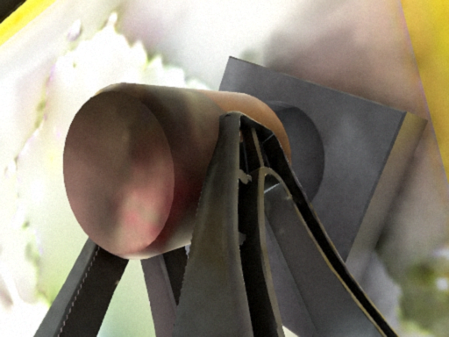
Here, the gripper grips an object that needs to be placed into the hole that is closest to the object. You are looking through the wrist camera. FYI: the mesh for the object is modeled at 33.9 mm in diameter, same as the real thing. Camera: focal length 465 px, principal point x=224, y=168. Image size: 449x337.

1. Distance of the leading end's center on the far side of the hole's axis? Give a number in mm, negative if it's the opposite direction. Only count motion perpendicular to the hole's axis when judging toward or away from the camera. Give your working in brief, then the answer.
Leading end at x=231, y=159, hole at x=268, y=161
Gap along the axis ≈ 16.5 mm
Pushed straight in, it lands at x=266, y=162
Its miss has a component of 1.7 px farther from the camera
Scale that way ≈ 2.98 px/mm
Offset = 1.7 / 2.98 = 0.6 mm
So: 0.6
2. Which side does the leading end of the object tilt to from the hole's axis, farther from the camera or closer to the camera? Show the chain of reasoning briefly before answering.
If it were straight, the object would be seen about 37° from end-on
It's seen about 35° from end-on
Its rear end leans 37 - 35 = 2° closer to the camera, so its leading end points farther from the camera
So: farther
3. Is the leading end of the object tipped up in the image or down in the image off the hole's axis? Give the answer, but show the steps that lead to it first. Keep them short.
Leading end at x=231, y=159
30 mm back along its center line: x=148, y=169
If it were straight, that would be at x=144, y=152
The difference has a component of 16.2 px down in the image
At about 4.89 px/mm, that's 16.2 / 4.89 = 3.3 mm
Its rear end leans asin(3.3 / 30) = 6° that way, so its leading end points up in the image
So: up
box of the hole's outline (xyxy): [220, 100, 324, 222]
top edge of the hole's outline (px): x=273, y=100
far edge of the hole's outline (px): x=220, y=158
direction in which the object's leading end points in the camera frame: [0.58, -0.08, 0.81]
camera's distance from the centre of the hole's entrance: 13.2 cm
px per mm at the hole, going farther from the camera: 3.0
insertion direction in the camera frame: [0.61, 0.03, 0.79]
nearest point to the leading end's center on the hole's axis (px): x=233, y=159
